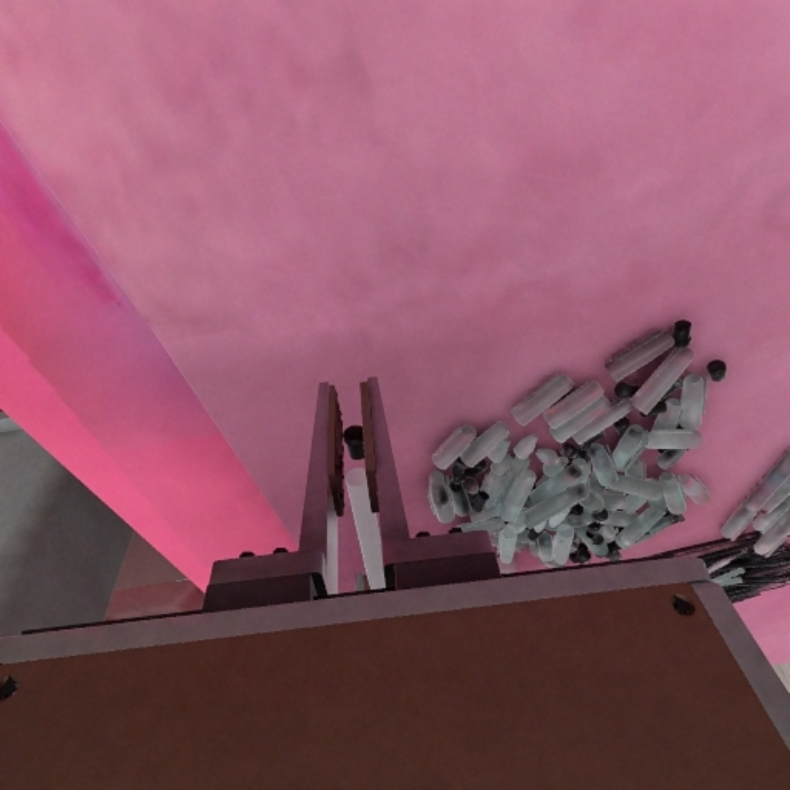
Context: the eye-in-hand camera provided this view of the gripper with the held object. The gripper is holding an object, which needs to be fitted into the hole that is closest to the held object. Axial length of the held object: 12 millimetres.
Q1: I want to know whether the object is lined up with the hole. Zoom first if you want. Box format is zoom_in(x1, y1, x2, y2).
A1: zoom_in(280, 370, 440, 530)
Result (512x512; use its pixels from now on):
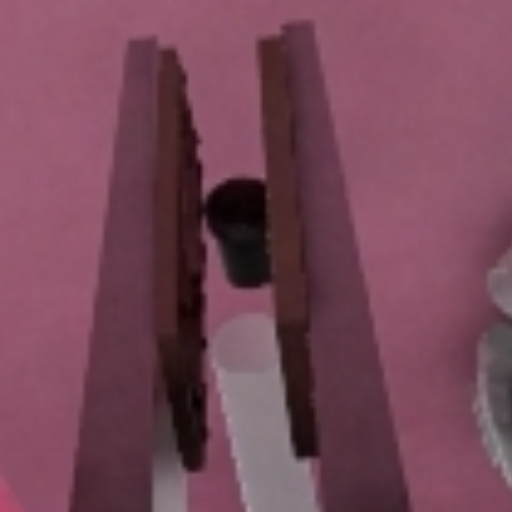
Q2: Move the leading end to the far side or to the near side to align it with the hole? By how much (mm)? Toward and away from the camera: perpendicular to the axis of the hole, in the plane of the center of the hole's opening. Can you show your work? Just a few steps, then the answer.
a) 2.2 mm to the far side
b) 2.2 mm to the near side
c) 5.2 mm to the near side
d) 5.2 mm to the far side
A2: Leading end at (251, 267), hole at (249, 344)
Gap along the axis ≈ 10.8 mm
Pushed straight in, it lands at (263, 326)
Its miss has a component of 13.9 px to the far side
Scale that way ≈ 6.18 px/mm
Offset = 13.9 / 6.18 = 2.2 mm
=> b
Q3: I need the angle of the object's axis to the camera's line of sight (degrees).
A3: 43
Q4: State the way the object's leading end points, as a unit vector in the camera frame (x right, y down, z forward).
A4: [0.07, 0.75, 0.66]
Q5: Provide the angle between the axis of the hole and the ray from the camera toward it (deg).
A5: 41
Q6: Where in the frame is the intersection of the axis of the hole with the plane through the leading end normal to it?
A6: (237, 285)
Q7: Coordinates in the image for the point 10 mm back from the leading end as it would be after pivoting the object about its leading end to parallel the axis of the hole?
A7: (240, 209)
